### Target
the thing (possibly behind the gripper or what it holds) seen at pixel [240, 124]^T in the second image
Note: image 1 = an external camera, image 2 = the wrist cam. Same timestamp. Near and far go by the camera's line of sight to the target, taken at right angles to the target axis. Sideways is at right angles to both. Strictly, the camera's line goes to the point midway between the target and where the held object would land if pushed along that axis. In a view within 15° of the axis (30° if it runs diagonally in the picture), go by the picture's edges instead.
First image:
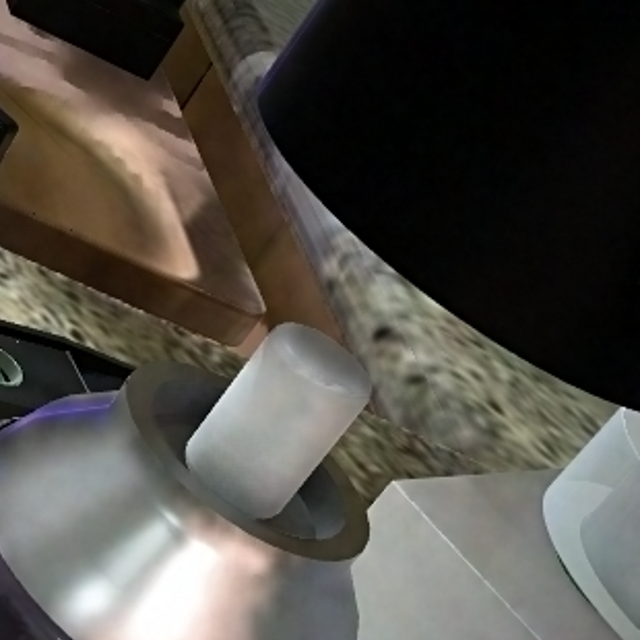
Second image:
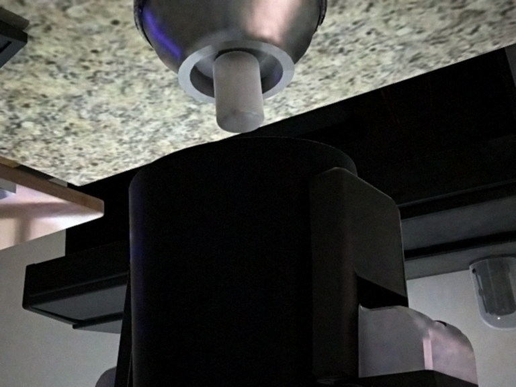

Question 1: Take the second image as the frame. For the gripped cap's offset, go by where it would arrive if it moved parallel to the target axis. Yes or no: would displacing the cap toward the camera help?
No

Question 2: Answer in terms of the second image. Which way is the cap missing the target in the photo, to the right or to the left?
It's missing it to the left.
